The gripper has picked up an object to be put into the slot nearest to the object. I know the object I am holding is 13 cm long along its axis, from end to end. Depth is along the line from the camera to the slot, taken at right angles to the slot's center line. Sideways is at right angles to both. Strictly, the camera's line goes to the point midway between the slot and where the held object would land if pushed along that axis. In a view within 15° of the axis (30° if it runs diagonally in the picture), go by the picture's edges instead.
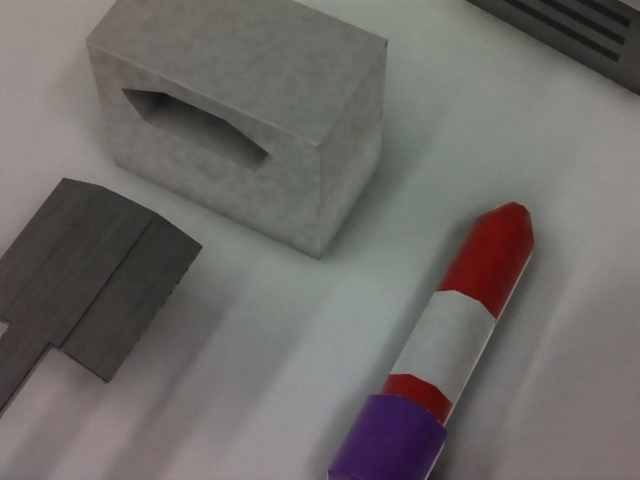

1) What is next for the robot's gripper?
Move the object 10.7 mm towards the camera. Then push it straight in.
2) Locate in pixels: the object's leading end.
[133, 214]
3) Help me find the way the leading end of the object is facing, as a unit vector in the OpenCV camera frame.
[0.49, -0.76, 0.43]
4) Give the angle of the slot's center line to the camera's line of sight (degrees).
62.4°
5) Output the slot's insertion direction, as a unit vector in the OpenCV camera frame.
[0.47, -0.76, 0.45]
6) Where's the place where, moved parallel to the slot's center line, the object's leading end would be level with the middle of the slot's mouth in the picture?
[183, 143]
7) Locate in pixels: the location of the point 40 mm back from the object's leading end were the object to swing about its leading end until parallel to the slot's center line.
[32, 354]
